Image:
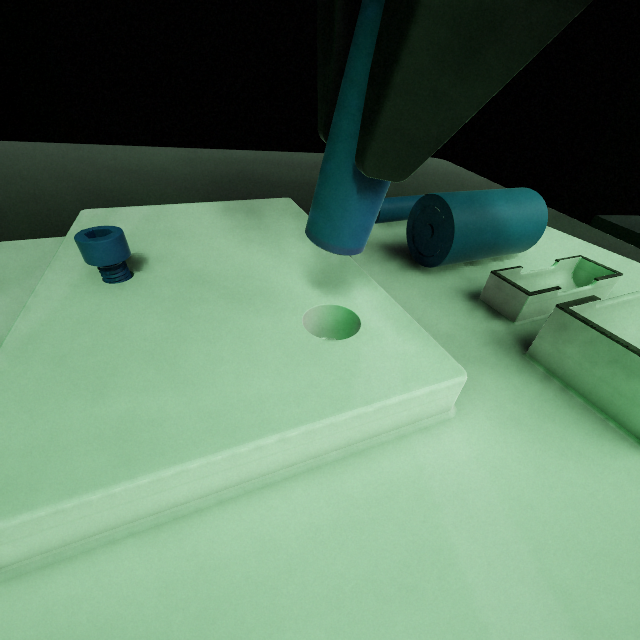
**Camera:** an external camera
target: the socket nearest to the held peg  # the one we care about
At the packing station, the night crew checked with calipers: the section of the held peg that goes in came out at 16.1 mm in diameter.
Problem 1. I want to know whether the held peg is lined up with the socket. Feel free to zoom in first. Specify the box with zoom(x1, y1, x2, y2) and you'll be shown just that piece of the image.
zoom(230, 150, 480, 400)
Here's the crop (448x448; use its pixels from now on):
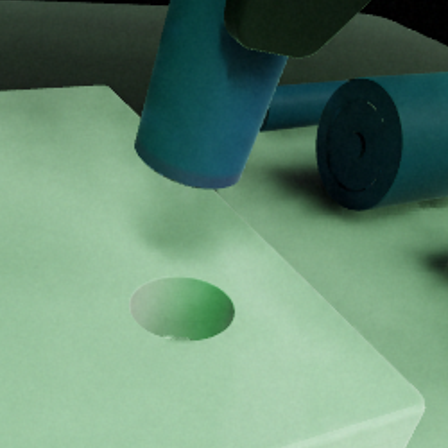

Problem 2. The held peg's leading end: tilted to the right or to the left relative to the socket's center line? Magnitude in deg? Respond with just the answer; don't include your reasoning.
left, 12 deg

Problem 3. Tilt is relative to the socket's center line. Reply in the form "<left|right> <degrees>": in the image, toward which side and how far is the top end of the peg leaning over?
right 12

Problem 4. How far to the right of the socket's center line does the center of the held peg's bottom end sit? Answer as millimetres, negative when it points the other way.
-1

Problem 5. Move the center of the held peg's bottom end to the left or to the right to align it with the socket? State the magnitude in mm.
right, 1 mm

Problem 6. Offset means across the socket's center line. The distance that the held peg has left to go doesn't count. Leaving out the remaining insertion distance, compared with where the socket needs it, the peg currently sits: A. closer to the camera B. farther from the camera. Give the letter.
B

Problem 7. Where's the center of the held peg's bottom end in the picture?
(187, 161)

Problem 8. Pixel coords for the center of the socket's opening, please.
(182, 305)

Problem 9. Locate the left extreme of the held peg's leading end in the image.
(133, 145)

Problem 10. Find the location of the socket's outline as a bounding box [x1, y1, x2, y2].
[130, 276, 234, 339]

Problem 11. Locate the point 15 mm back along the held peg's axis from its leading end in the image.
(221, 56)

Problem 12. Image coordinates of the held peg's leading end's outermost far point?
(190, 139)

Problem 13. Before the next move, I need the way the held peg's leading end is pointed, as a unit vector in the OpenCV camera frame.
[-0.26, 0.74, 0.62]

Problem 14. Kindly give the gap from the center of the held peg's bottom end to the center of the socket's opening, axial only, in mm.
22 mm

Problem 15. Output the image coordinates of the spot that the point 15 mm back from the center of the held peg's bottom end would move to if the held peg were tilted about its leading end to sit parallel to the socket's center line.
(197, 50)
